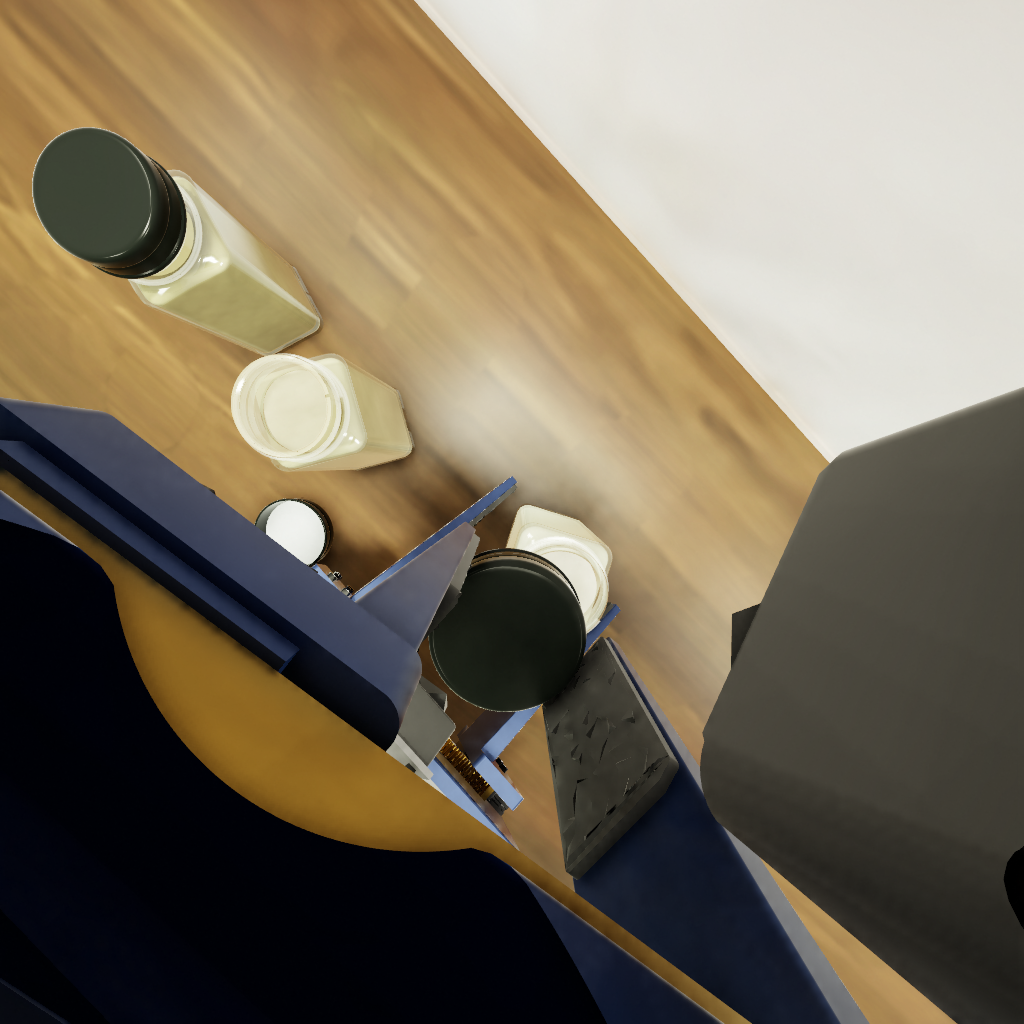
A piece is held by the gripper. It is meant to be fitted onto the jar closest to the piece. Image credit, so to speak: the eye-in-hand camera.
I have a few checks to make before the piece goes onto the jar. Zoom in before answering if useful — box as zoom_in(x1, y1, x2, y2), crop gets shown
zoom_in(360, 400, 720, 760)
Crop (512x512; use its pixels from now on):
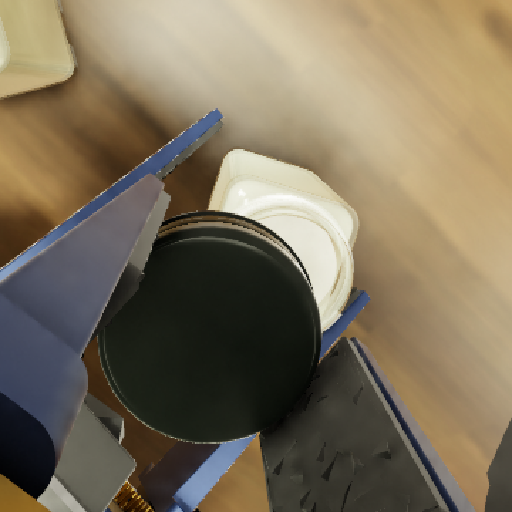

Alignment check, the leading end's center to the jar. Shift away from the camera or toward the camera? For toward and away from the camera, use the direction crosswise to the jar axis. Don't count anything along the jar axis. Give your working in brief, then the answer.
Leading end at [209, 314], jar at [283, 276]
Gap along the axis ≈ 37.6 mm
Pushed straight on, it lands at [212, 261]
Its miss has a component of 24.5 px toward the camera
Scale that way ≈ 3.82 px/mm
Offset = 24.5 / 3.82 = 6.4 mm
So: away

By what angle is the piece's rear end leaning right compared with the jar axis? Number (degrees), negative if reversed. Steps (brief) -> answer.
Leading end at [209, 314]
10 mm back along its center line: [209, 334]
If it were straight, that would be at [208, 333]
The difference has a component of 1.3 px right
At about 5.56 px/mm, that's 1.3 / 5.56 = 0.2 mm
Its rear end leans asin(0.2 / 10) = 1° that way, so its leading end points left
So: 1
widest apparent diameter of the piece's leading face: 212 px
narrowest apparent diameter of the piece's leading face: 203 px
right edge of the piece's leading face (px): [314, 298]
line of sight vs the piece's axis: 20°
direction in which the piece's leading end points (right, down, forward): [-0.01, -0.11, 0.99]
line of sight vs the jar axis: 18°
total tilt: 1°
